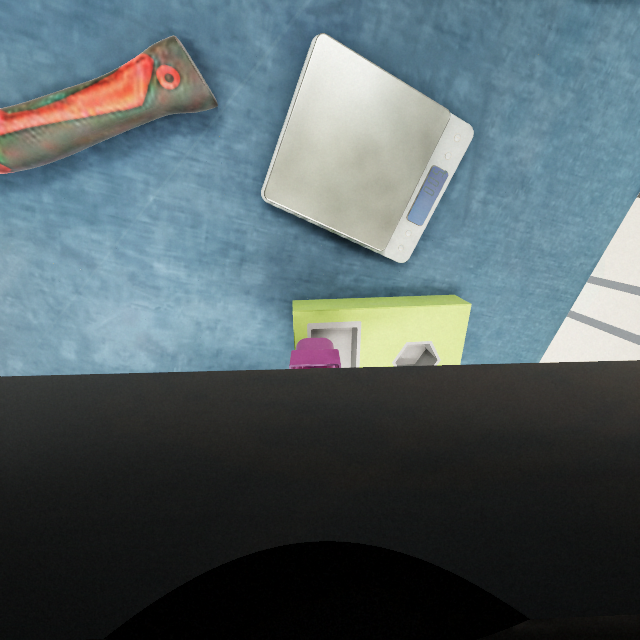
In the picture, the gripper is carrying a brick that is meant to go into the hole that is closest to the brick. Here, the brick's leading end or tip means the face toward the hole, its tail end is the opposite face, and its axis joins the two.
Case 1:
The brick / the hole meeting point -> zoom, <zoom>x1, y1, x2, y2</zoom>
<zoom>240, 280, 380, 420</zoom>
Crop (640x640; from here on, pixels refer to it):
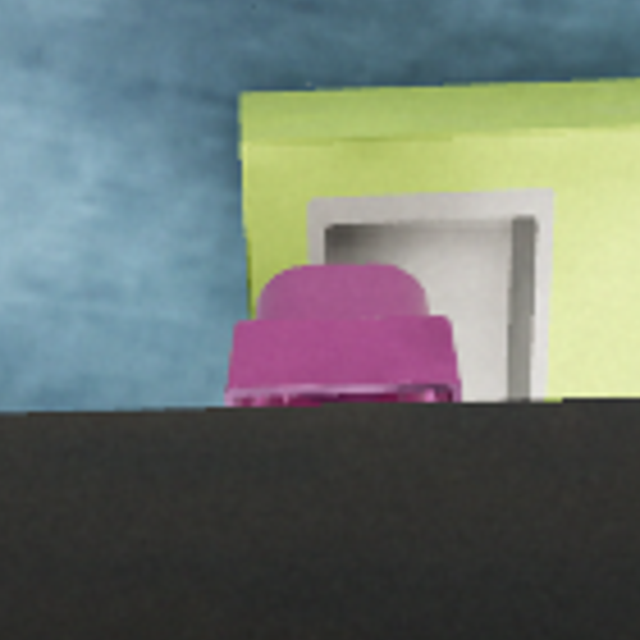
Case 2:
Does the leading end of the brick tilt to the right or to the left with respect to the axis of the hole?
Right
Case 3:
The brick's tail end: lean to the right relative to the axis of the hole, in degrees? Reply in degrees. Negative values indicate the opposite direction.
-4
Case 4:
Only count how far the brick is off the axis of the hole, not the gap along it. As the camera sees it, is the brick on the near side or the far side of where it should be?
the near side
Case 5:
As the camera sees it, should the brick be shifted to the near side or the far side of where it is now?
the far side
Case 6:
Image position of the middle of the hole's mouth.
(430, 392)
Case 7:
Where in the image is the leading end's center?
(345, 421)
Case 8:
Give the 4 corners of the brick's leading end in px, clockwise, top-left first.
(253, 264), (429, 260), (427, 560), (269, 565)
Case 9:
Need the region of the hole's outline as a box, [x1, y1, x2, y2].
[323, 215, 538, 554]
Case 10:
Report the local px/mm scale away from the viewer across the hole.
4.8
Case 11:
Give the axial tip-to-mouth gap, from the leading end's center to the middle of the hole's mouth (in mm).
18 mm
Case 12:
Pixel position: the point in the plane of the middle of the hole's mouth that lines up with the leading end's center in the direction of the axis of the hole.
(337, 367)
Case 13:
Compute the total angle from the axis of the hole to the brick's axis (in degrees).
5 deg
